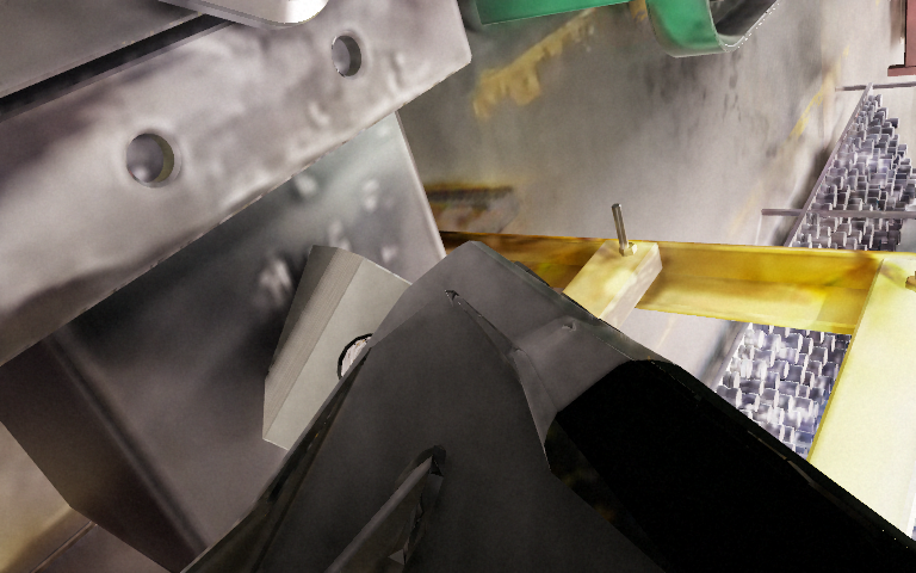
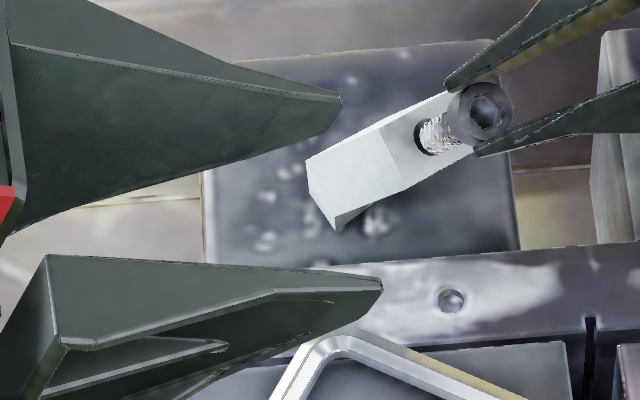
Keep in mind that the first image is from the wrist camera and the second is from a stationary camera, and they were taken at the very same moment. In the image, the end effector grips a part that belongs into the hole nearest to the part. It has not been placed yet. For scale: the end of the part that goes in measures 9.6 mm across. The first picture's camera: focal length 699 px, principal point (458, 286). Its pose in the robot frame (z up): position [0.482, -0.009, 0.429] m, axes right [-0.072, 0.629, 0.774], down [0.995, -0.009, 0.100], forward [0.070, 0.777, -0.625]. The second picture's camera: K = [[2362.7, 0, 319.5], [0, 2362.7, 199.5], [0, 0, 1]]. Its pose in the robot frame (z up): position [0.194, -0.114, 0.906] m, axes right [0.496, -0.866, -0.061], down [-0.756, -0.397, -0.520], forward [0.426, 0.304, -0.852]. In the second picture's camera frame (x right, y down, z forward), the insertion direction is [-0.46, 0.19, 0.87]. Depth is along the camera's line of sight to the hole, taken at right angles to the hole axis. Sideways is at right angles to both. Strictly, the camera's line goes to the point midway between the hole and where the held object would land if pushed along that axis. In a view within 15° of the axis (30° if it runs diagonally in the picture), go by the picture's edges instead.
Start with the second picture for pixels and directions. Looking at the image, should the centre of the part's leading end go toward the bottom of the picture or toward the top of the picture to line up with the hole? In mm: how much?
0.5 mm up

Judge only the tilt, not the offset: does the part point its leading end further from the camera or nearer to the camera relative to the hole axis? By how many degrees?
13.9° further

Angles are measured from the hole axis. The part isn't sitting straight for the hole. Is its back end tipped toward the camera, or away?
Toward
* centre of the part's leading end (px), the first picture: (371, 369)
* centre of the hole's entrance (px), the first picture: (372, 368)
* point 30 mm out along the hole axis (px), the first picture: (408, 420)
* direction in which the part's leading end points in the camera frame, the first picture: [-0.40, 0.10, 0.91]
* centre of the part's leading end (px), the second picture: (435, 137)
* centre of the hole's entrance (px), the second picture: (430, 137)
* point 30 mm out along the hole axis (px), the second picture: (486, 113)
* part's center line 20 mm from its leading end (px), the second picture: (457, 126)
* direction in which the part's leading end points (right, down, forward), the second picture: [-0.25, 0.12, 0.96]
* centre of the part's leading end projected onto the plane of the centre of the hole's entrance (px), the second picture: (430, 138)
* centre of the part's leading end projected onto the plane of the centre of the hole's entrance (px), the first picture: (369, 366)
